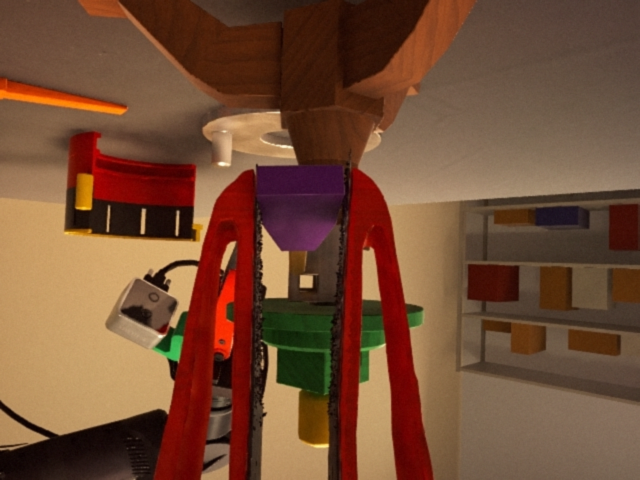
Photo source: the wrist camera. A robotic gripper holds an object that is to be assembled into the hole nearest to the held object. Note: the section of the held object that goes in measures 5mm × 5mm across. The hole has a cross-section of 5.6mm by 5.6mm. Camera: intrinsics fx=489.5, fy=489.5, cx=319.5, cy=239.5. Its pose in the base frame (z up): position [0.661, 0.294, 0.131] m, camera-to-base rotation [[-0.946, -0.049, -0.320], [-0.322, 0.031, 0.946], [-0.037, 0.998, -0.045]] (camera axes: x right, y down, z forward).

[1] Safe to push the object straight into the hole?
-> No. Swing the object's tail end 13.5 degrees toward the bottom of the picture, pivoting on its leading end. Turn it 3.2 degrees clockwise, as seen from its tail end. Move the object 4 mm right and 5 mm toward the bottom of the picture. Then push it straight in.
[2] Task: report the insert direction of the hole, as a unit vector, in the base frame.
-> [-0.26, 0.97, 0.00]
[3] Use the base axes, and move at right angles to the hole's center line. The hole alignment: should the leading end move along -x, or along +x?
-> -x
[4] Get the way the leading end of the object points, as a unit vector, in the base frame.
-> [-0.27, 0.93, 0.23]
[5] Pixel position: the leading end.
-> (296, 268)
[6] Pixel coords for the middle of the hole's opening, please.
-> (308, 283)
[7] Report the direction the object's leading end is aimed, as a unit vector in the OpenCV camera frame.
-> [-0.05, 0.28, 0.96]
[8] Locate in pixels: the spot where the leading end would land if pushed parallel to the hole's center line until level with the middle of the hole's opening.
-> (296, 268)
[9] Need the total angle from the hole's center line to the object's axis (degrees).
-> 13.5 degrees
